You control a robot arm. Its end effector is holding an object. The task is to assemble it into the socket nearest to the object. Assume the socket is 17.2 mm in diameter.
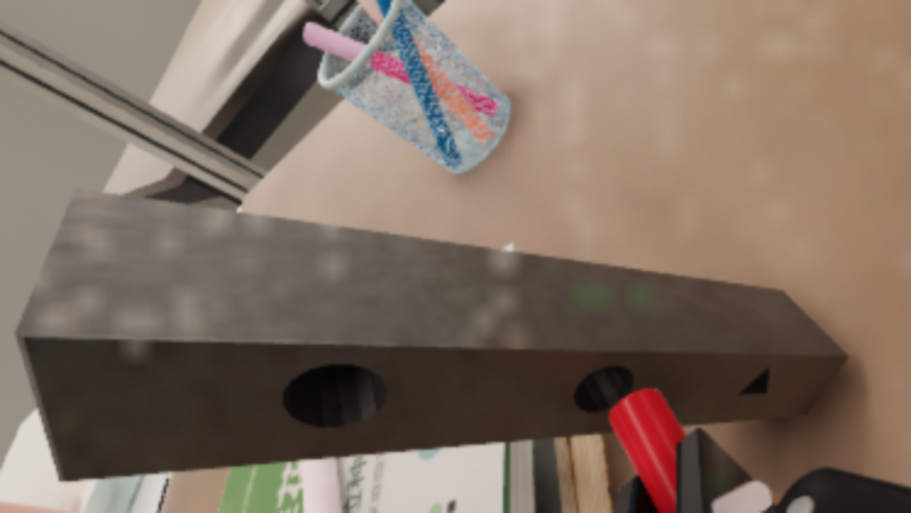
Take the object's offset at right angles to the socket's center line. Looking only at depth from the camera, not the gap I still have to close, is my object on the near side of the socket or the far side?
It's on the near side.
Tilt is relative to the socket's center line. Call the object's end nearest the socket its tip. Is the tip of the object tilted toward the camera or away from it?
toward
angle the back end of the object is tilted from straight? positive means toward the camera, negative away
-11°
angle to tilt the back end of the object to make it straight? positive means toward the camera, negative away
+11°
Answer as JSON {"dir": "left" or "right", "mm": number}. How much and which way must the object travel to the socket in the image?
{"dir": "left", "mm": 5}
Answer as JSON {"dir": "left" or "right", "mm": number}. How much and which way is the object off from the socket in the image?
{"dir": "right", "mm": 5}
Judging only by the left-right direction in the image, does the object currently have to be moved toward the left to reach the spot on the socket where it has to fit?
Yes
